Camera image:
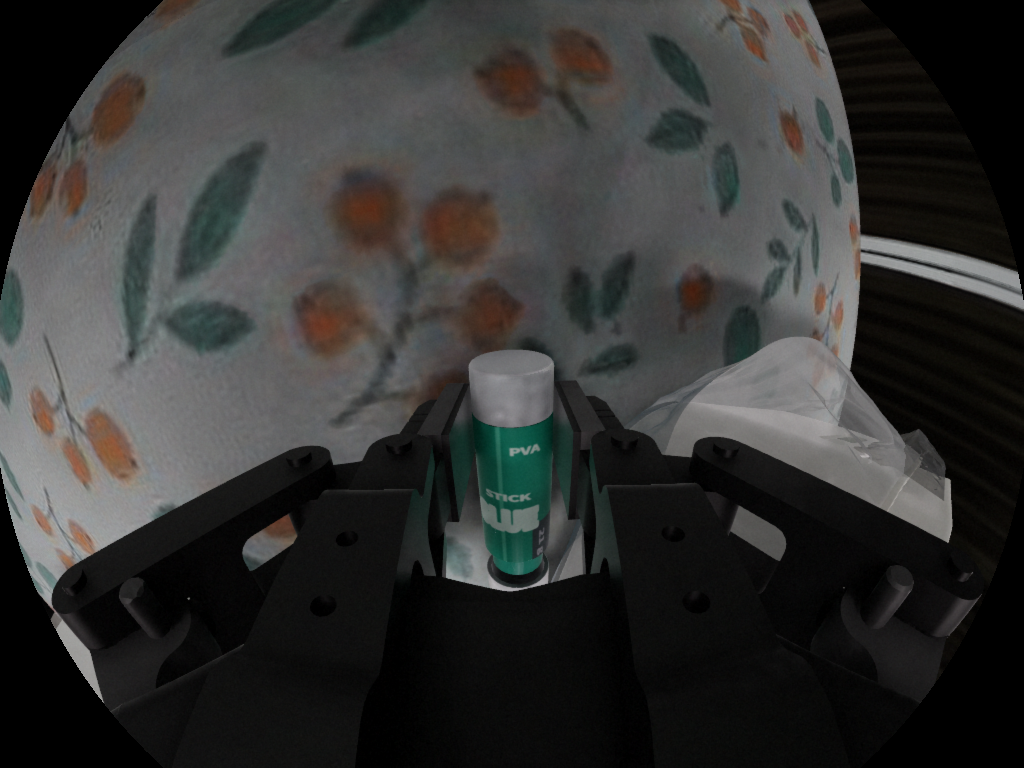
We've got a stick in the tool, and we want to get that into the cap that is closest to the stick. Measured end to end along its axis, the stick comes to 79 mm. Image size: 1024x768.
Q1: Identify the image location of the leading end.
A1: (517, 556)
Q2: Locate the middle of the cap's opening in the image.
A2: (517, 564)
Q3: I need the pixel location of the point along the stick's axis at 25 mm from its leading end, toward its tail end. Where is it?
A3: (516, 510)
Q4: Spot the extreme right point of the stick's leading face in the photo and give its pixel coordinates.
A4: (542, 555)
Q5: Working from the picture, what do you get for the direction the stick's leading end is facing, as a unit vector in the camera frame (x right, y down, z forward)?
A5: [0.03, 0.93, 0.37]
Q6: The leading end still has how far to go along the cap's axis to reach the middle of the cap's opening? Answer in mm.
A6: 2.6 mm
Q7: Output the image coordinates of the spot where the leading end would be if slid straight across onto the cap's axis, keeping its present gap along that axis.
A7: (517, 559)
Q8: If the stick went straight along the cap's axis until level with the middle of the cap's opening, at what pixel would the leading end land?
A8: (517, 560)
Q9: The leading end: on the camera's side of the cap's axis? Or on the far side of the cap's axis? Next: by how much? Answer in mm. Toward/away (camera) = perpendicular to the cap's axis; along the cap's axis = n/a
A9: 1.9 mm to the far side
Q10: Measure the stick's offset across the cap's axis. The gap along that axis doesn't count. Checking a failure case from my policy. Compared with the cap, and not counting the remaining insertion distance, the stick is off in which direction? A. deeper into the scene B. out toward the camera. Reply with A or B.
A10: A
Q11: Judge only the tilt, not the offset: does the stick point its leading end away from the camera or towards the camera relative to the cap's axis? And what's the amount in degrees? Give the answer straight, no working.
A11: 1 deg away
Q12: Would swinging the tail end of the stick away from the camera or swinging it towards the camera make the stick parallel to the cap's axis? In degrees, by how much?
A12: 1 deg away
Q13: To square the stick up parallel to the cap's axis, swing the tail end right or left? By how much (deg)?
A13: 0 deg
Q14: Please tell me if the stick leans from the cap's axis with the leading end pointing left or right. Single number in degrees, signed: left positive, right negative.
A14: 0
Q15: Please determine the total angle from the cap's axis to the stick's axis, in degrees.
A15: 1
